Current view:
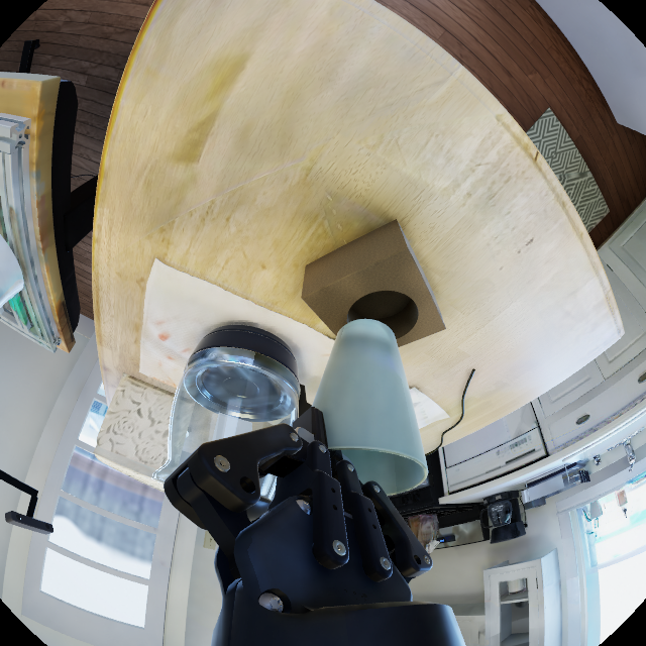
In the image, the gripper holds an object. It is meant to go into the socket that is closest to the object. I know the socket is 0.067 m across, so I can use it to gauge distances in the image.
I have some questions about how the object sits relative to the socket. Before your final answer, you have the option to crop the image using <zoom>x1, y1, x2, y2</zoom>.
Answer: <zoom>240, 200, 540, 500</zoom>
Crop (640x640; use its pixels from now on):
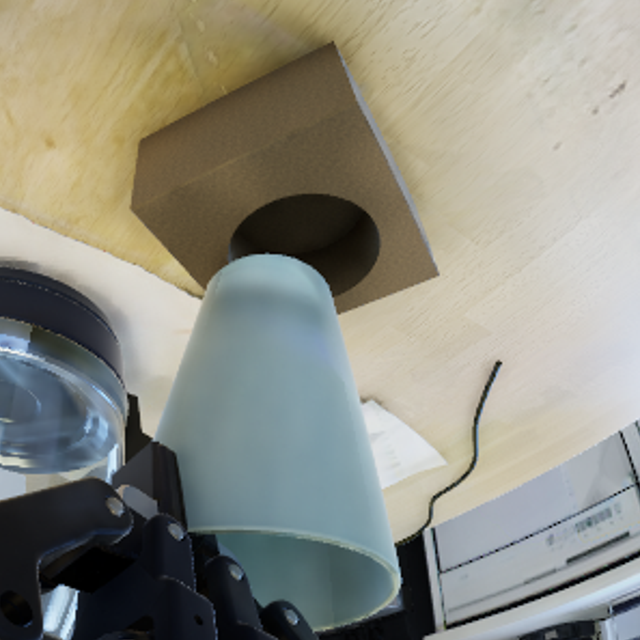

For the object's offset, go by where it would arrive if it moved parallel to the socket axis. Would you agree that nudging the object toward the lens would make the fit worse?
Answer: No

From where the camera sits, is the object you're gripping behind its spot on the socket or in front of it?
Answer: Behind

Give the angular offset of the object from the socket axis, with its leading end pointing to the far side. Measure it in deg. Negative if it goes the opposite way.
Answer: 7

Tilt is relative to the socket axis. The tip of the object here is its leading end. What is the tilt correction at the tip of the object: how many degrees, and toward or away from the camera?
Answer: 7° toward the camera

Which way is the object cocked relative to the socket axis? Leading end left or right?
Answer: Right

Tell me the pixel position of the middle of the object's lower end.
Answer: (268, 303)

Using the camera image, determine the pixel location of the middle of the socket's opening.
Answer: (304, 253)

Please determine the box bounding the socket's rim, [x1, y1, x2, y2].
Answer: [227, 193, 380, 304]

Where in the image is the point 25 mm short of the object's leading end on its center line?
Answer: (266, 346)

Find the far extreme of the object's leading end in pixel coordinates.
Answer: (273, 347)

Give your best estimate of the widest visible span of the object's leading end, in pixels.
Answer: 128 px

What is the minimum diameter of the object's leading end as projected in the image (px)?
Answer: 94 px

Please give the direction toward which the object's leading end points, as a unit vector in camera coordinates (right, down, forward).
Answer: [0.13, -0.63, 0.77]

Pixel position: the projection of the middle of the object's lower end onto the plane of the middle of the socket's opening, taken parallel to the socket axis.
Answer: (265, 271)
